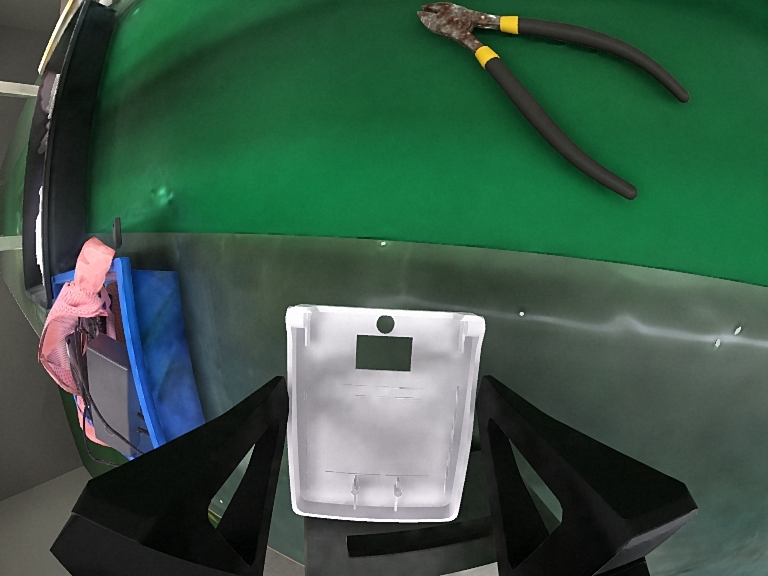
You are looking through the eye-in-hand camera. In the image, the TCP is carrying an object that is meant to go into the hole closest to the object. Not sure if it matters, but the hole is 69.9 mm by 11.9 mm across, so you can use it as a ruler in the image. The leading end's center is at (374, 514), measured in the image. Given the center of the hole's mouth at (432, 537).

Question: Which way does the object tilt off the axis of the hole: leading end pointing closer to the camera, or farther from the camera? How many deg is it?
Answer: 5.8 deg closer

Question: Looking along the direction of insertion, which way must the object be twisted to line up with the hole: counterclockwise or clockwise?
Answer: counterclockwise

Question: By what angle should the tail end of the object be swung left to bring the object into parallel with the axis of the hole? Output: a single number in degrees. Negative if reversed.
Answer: -1.1

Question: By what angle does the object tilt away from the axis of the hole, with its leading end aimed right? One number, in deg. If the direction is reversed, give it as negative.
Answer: 1.1

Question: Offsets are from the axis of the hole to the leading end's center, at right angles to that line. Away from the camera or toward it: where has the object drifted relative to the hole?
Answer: Away from it

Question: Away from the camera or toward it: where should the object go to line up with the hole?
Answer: Toward it
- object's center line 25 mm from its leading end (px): (377, 468)
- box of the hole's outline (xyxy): [345, 512, 512, 557]
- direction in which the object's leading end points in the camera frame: [-0.05, 1.00, 0.06]
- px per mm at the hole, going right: 2.4
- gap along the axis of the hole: 5.0 mm
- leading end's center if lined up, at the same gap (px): (434, 529)
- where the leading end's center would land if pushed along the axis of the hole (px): (374, 522)
